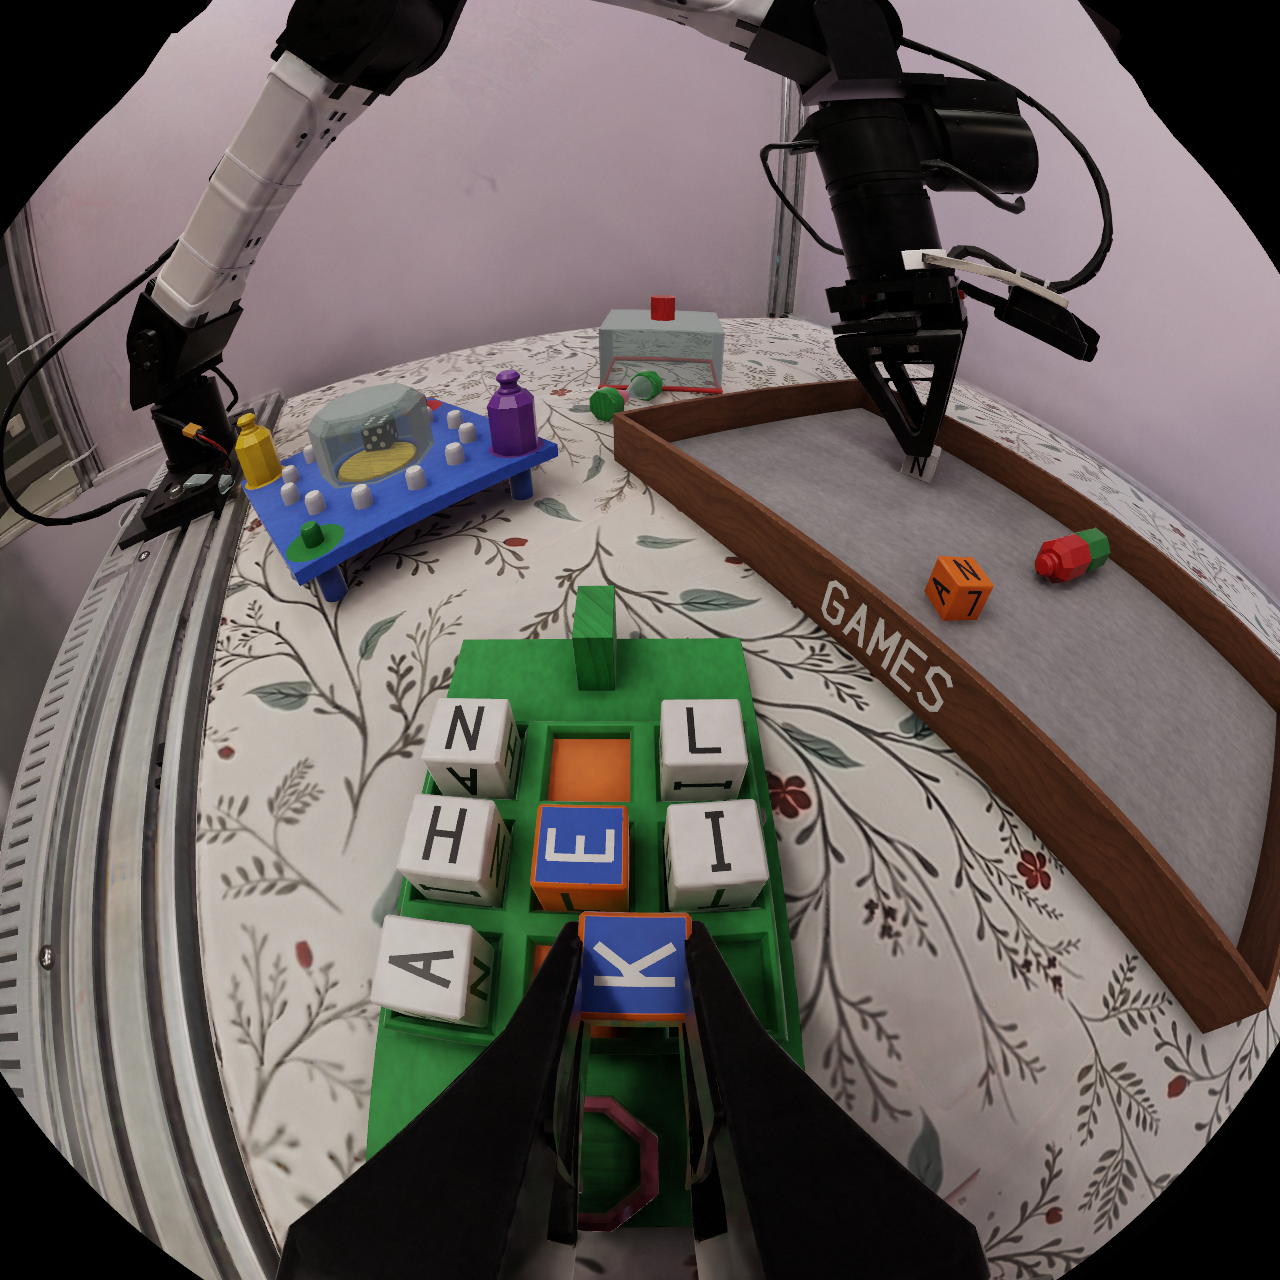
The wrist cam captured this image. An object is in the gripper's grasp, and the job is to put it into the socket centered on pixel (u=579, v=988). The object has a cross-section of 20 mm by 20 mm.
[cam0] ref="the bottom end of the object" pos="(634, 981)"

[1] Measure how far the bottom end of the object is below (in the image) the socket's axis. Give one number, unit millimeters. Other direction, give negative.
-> -1
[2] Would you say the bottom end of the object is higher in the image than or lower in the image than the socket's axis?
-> higher
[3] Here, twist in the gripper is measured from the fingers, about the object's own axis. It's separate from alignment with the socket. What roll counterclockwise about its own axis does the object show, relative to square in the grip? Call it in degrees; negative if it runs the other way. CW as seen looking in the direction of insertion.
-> -0.6
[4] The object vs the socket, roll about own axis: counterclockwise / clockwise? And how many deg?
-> clockwise, 1.2°
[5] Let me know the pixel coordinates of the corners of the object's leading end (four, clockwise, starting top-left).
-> (587, 934), (682, 936), (684, 1027), (582, 1025)
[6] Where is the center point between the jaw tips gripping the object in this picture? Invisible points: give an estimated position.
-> (634, 945)
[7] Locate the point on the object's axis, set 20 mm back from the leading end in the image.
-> (634, 964)
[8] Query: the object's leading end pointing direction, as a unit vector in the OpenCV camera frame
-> [-0.01, 0.71, 0.70]
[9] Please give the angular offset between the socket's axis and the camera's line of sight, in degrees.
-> 9.6°
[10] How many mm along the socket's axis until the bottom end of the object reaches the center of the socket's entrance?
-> Unclear from nearly end-on: about 0 to 10 mm. A look from the side would settle it.
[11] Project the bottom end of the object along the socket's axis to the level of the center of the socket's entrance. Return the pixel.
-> (634, 984)
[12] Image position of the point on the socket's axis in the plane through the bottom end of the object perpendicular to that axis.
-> (576, 985)
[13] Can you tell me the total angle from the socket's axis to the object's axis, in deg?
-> 0.6°
